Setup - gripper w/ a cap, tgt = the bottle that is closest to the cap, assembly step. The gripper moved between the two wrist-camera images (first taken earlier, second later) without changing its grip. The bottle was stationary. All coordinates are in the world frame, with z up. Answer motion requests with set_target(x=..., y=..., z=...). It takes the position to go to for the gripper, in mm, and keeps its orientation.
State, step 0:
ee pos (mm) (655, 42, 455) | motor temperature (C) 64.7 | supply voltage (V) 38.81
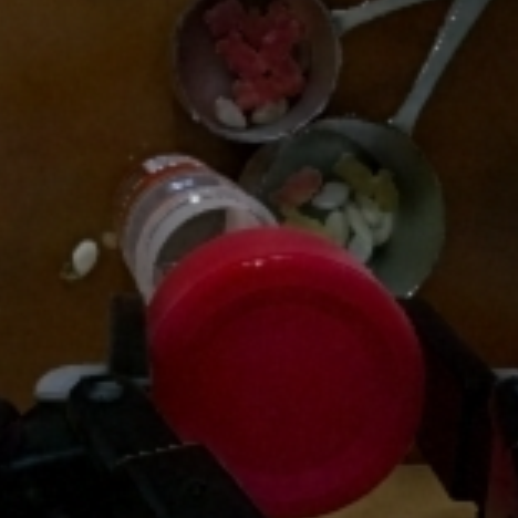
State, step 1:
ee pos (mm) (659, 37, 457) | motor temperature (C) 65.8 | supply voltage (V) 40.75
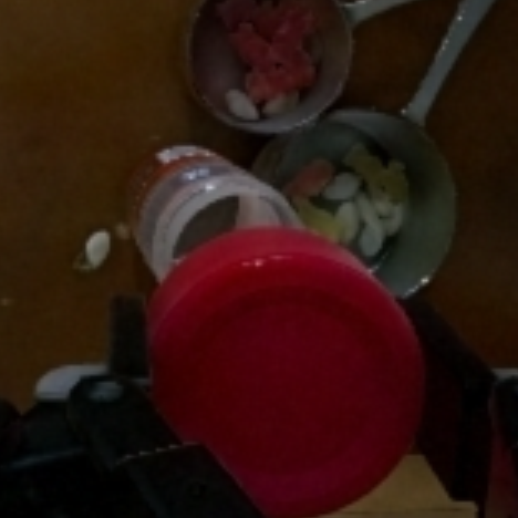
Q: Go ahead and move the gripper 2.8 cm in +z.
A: set_target(x=659, y=37, z=485)
